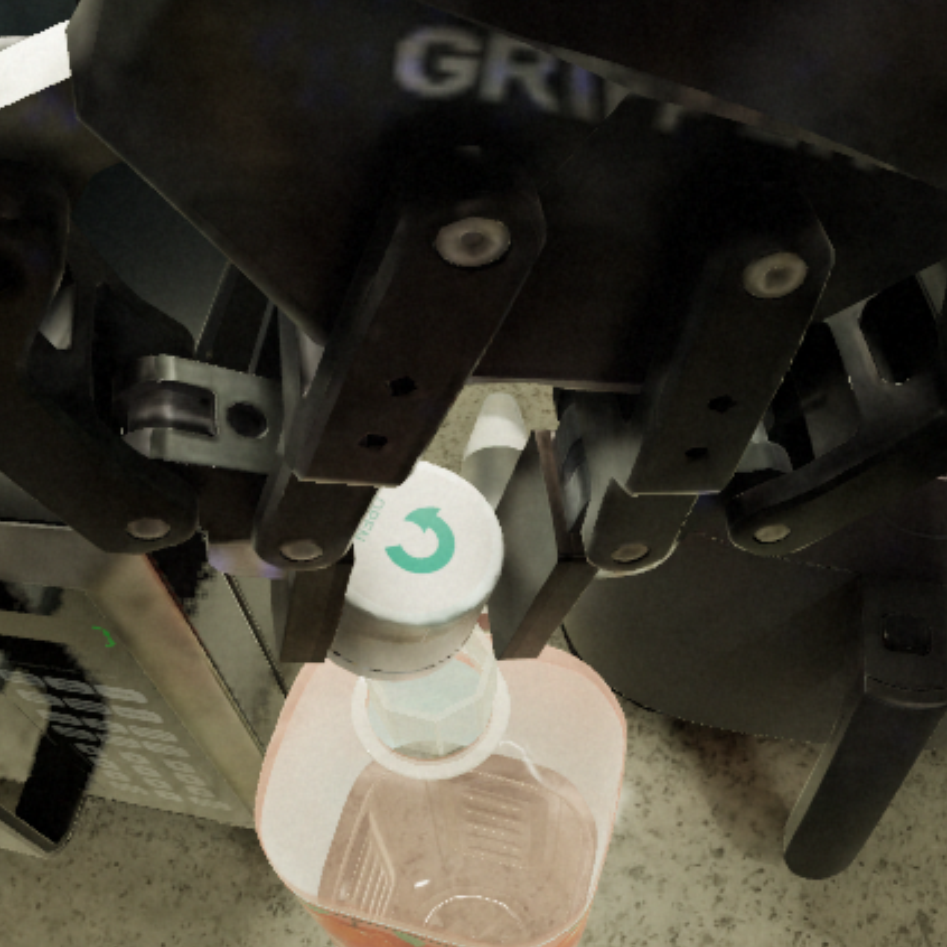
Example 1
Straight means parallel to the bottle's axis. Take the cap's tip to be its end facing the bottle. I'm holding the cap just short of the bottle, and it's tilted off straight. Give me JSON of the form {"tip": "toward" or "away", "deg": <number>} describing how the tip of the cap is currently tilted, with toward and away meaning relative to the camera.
{"tip": "away", "deg": 7}
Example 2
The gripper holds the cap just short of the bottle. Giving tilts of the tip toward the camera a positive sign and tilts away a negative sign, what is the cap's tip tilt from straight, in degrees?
-7°
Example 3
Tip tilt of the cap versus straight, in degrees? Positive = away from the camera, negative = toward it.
+7°
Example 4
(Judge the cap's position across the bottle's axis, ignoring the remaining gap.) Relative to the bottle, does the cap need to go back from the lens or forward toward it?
Forward toward the lens, 2.8 mm.
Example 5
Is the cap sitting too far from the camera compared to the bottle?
Yes
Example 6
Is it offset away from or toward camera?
Away
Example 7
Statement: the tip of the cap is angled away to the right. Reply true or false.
false
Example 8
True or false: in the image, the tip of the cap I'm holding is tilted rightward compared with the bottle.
False
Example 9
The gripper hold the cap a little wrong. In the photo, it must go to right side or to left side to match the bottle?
Right side
